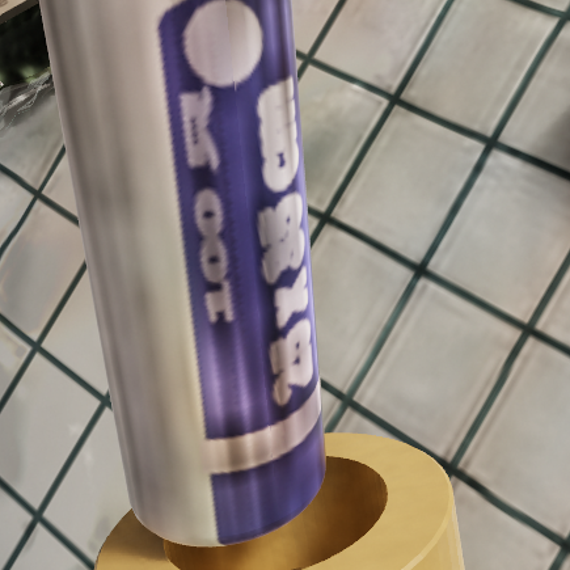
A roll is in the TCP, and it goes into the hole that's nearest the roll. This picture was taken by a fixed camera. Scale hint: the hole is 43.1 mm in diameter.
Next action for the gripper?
Swing the roll's tail end 4° left and 11° farther from the camera, pivoting on its leading end. Move the roll 7.8 mm right and 6.5 mm closer to the camera. Then push it straight in.

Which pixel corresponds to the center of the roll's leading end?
(231, 485)

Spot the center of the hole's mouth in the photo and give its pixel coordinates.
(277, 508)

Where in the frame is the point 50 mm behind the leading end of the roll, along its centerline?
(201, 246)

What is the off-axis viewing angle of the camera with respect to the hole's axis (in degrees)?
62°

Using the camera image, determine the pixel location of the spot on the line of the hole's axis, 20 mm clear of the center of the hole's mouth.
(258, 411)

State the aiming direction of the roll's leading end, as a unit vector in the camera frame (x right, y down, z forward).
[0.05, 0.95, 0.31]

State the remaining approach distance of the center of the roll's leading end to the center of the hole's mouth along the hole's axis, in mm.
3.9 mm

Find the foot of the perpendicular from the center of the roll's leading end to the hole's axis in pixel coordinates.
(273, 489)

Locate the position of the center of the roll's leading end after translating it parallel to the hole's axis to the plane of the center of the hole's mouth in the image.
(235, 503)

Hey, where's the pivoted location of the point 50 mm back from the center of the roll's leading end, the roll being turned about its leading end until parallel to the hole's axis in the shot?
(181, 240)
